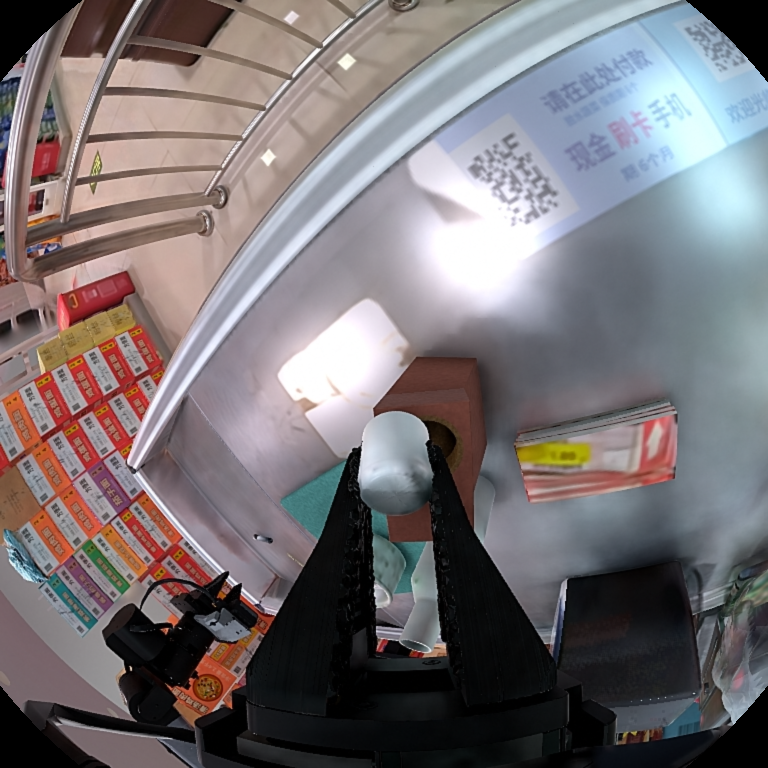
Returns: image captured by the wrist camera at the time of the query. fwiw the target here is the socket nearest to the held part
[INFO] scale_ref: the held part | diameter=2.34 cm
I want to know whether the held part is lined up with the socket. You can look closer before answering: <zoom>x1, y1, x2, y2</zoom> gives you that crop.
<zoom>280, 310, 490, 520</zoom>
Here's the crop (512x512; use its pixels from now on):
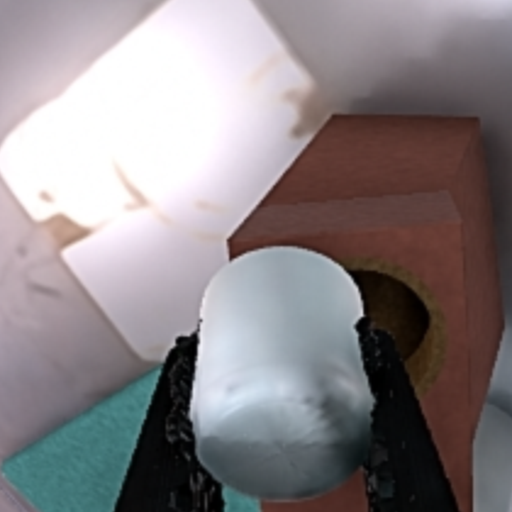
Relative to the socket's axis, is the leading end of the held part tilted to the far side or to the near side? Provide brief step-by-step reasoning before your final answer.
If it were straight, the held part would be seen about 19° from end-on
It's seen about 38° from end-on
Its tail end leans 38 - 19 = 19° to the far side, so its leading end points to the near side
=> near side
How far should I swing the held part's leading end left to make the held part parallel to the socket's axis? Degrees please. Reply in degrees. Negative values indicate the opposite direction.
-11
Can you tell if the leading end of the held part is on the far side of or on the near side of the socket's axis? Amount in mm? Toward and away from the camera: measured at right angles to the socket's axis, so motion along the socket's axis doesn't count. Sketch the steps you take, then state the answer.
Leading end at (281, 314), socket at (359, 341)
Gap along the axis ≈ 18.3 mm
Pushed straight in, it lands at (295, 280)
Its miss has a component of 45.2 px to the near side
Scale that way ≈ 5.64 px/mm
Offset = 45.2 / 5.64 = 8.0 mm
=> near side, 8.0 mm
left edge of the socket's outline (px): (286, 325)
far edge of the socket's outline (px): (342, 408)
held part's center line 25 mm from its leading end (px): (282, 437)
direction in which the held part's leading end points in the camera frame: [0.03, -0.47, 0.88]
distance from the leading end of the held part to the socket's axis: 15.2 mm
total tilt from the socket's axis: 21 degrees
